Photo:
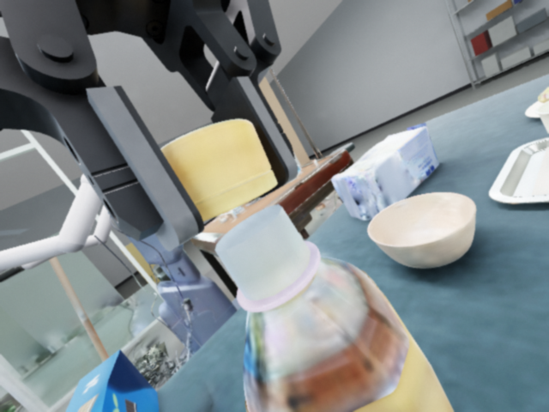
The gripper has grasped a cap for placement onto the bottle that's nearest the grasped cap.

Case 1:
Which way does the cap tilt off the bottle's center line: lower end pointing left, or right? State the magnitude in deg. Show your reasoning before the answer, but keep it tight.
Lower end at (232, 203)
20 mm back along its center line: (204, 144)
If it were straight, that would be at (196, 148)
The difference has a component of 9.2 px right
At about 3.31 px/mm, that's 9.2 / 3.31 = 2.8 mm
Its top leans asin(2.8 / 20) = 8° that way, so its lower end points left
Answer: 8° left

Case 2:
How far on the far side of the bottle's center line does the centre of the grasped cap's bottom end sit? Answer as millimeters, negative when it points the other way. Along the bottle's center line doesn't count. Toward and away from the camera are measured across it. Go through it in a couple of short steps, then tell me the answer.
Lower end at (232, 203), bottle at (248, 226)
Gap along the axis ≈ 9.9 mm
Pushed straight on, it lands at (248, 228)
Its miss has a component of 1.8 px closer to the camera
Scale that way ≈ 0.68 px/mm
Offset = 1.8 / 0.68 = 2.6 mm
Answer: -2.6
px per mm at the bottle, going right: 2.9
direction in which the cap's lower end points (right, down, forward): [0.39, 0.90, 0.18]
